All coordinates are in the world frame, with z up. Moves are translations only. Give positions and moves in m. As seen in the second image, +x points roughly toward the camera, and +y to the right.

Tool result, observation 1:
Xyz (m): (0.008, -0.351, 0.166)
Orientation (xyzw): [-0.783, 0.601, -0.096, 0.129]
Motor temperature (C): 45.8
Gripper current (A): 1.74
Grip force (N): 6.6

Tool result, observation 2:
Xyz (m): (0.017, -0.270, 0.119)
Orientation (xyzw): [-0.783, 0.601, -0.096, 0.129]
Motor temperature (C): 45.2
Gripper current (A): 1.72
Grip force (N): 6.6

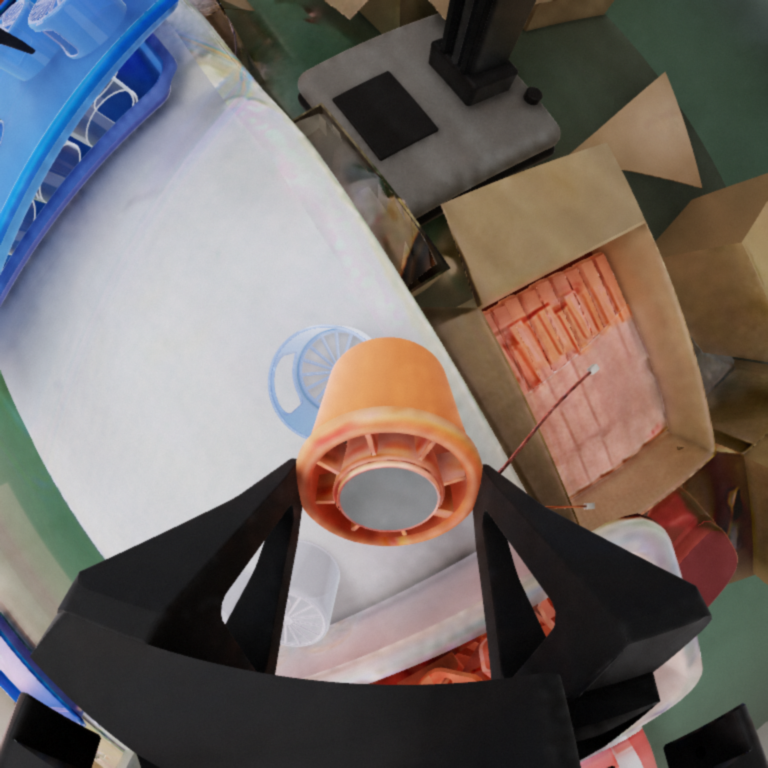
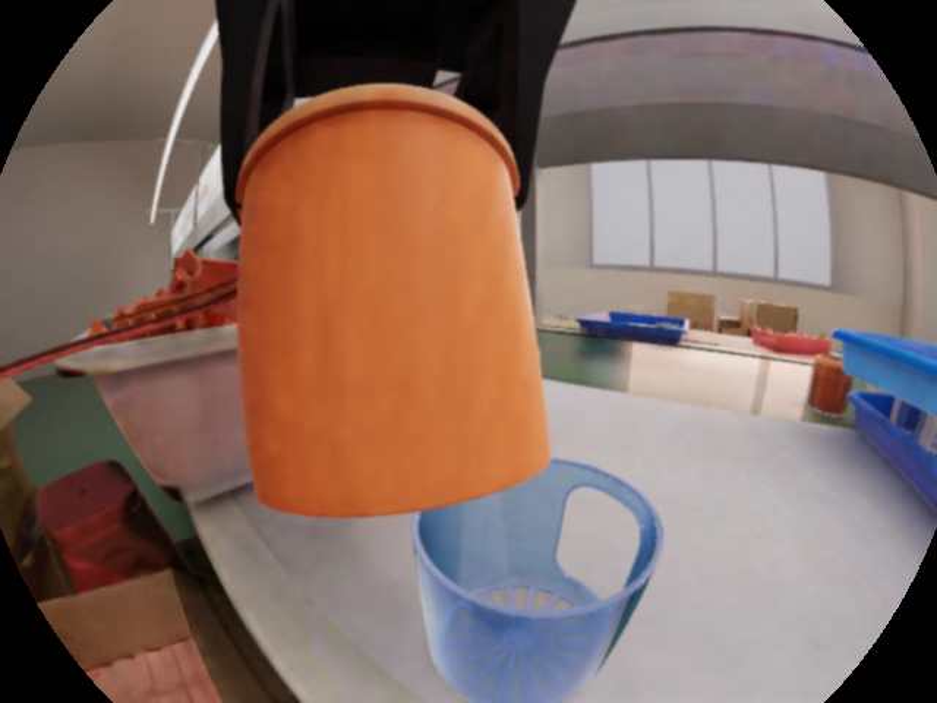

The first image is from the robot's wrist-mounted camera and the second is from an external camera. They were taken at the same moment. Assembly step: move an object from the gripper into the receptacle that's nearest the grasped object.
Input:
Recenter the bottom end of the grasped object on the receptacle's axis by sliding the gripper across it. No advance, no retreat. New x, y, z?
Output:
(0.008, -0.243, 0.119)
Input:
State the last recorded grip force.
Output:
6.6 N
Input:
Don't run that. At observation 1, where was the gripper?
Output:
(0.008, -0.351, 0.166)
